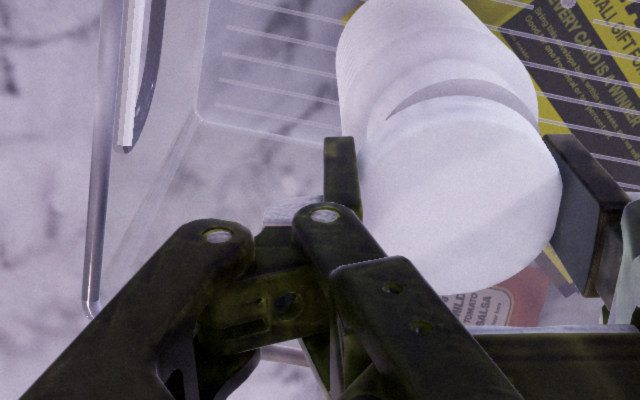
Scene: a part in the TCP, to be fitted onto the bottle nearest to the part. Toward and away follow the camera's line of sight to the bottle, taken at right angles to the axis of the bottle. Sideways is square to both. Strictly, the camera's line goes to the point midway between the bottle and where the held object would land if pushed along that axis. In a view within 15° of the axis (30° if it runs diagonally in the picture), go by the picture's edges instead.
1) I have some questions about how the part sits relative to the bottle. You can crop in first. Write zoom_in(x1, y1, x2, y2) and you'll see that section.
zoom_in(250, 0, 600, 350)
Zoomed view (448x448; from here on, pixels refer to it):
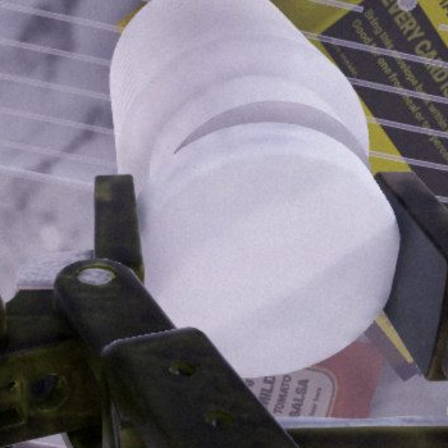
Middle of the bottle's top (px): [264, 206]
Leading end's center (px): [253, 240]
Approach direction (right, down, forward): [-0.01, -0.45, 0.90]

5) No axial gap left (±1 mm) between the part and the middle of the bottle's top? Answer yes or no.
No
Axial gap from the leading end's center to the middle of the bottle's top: 6.4 mm
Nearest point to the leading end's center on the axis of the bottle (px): [271, 220]
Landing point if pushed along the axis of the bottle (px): [247, 225]
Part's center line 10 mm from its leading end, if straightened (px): [263, 265]

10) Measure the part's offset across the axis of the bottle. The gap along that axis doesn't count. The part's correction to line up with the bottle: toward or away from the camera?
Toward

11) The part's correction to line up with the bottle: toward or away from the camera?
Toward

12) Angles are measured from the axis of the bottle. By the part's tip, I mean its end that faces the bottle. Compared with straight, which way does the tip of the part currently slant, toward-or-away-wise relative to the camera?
Toward the camera

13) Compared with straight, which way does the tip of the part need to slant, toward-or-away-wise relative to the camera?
Away from the camera
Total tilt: 5.4°
